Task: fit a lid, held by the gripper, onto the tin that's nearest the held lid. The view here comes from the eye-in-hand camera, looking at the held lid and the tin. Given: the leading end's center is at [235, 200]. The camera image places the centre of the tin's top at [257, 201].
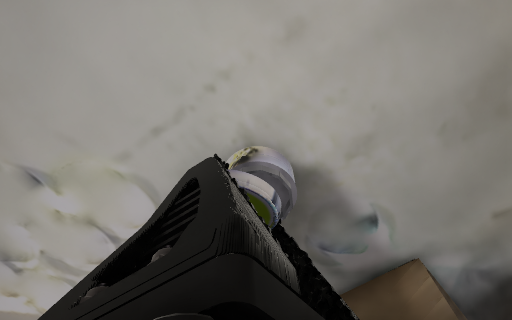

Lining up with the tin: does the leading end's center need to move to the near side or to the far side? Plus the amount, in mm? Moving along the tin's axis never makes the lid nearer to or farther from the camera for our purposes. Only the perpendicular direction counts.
5.9 mm to the far side

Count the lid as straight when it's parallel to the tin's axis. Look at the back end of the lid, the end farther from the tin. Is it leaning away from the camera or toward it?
Away

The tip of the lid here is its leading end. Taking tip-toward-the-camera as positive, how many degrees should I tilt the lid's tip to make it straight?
-16.1 degrees

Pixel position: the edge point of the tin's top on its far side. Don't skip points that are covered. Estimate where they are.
[254, 229]

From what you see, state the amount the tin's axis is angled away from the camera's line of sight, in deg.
35.4

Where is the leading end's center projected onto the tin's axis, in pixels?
[257, 212]

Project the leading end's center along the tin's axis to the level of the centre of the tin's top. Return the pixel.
[236, 189]
